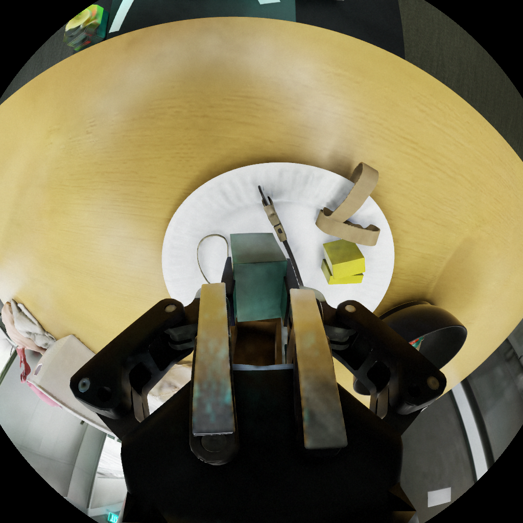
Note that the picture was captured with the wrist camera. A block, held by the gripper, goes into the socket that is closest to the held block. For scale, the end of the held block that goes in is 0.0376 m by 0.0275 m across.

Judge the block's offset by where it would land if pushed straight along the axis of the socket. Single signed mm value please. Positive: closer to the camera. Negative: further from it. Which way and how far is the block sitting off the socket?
-22.4
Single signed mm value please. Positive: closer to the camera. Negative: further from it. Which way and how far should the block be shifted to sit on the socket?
22.4
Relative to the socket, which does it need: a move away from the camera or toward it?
toward
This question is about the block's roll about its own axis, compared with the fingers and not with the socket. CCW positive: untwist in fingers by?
-8°
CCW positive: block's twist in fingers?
+8°
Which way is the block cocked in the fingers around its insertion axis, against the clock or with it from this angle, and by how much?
Against the clock, 8°
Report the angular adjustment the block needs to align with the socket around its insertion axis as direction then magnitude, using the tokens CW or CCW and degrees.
CW 12
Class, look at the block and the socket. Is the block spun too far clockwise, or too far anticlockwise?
anticlockwise
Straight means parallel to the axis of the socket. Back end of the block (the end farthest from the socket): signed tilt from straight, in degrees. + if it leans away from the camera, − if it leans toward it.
4°
